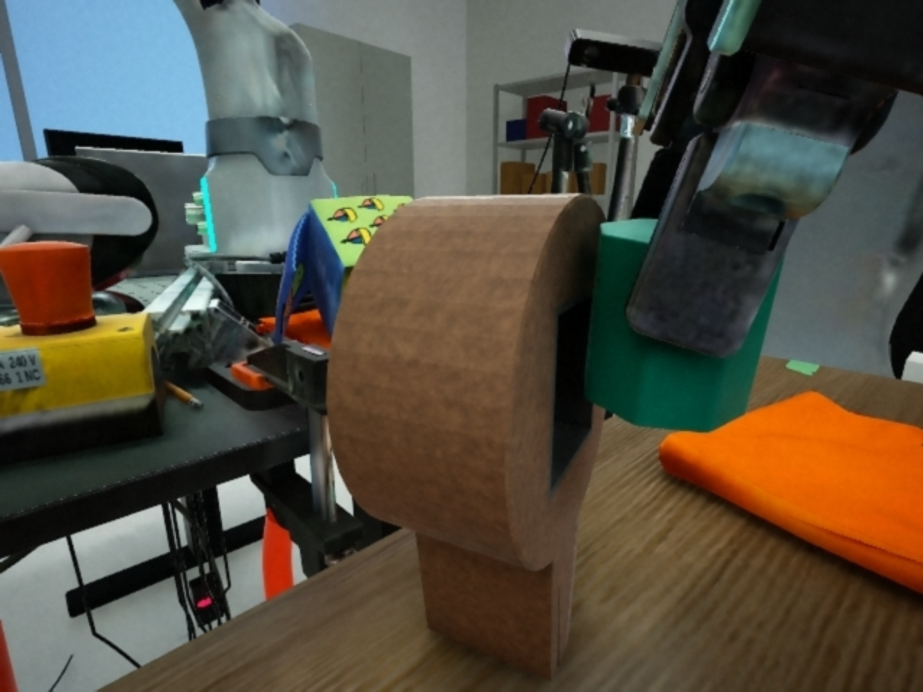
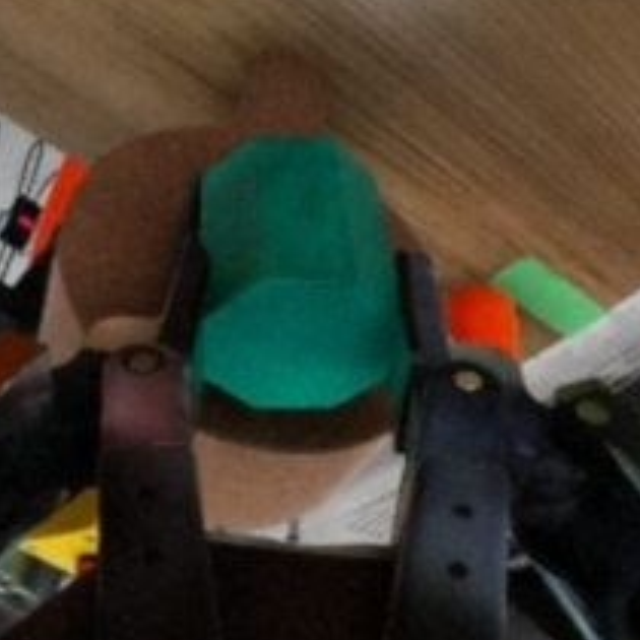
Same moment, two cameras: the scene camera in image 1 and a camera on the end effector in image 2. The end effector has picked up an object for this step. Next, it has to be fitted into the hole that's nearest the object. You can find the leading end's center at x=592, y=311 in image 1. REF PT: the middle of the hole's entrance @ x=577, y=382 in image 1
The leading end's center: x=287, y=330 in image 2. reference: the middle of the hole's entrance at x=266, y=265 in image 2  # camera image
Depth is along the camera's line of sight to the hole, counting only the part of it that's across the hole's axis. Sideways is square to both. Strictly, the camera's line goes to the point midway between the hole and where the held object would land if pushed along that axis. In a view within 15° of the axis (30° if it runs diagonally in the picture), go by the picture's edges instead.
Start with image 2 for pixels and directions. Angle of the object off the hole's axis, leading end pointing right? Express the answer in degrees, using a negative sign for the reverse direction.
15
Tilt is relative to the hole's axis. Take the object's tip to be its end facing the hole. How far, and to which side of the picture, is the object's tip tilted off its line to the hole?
15° to the right
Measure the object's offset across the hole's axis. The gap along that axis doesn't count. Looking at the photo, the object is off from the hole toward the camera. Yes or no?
Yes
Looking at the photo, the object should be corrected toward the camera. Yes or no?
No
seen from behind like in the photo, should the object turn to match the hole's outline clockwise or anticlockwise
clockwise
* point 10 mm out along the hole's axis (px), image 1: x=615, y=387
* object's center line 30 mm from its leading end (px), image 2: x=300, y=230
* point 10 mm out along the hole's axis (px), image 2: x=280, y=238
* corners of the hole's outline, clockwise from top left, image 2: x=197, y=177, x=347, y=225, x=344, y=363, x=166, y=314
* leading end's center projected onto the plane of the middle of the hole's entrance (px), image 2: x=281, y=341
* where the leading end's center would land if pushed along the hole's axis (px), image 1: x=576, y=310
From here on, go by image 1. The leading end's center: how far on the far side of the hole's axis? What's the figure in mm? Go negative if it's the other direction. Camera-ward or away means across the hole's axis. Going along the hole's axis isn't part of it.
-10.7
